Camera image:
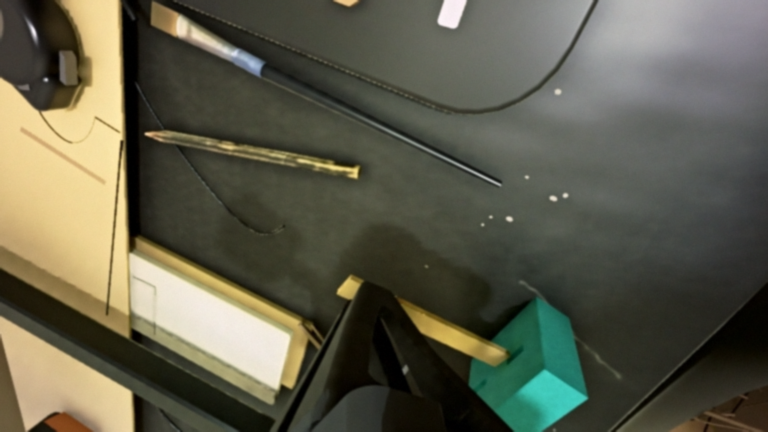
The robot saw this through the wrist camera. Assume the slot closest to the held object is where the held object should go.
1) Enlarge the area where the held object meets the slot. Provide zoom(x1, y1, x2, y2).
zoom(430, 290, 550, 410)
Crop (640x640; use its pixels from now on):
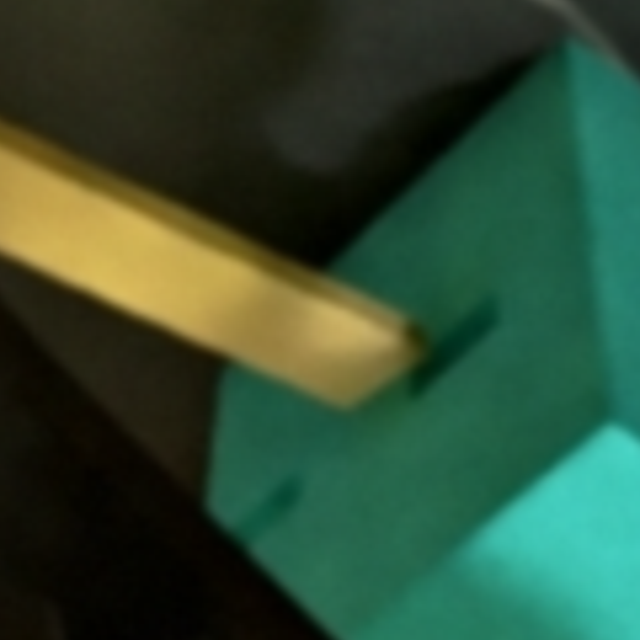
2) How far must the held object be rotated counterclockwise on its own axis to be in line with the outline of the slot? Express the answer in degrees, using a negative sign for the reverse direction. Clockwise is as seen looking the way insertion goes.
2
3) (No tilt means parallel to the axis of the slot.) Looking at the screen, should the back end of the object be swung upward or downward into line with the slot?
upward
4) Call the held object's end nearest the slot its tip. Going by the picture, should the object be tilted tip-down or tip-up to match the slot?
tip-down
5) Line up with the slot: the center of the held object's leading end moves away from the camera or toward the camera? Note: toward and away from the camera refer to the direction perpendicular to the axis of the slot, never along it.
toward
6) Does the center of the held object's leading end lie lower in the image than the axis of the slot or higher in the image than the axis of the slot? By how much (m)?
lower, 0.0049 m
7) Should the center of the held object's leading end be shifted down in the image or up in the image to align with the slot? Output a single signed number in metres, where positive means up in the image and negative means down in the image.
0.0049
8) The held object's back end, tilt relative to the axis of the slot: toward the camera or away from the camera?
toward
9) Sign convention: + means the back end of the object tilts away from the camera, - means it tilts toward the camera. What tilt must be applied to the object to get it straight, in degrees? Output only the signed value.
+16
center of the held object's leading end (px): (387, 369)
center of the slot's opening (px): (453, 345)
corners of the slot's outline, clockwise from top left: (409, 366), (497, 286), (500, 323), (409, 404)
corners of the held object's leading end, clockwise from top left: (345, 383), (424, 325), (431, 354), (351, 412)
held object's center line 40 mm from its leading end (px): (27, 197)
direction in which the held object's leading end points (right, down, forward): [0.85, 0.46, 0.24]
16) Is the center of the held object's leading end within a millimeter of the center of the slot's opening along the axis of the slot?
yes
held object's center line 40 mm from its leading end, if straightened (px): (18, 122)
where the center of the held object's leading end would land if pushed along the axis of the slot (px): (396, 374)
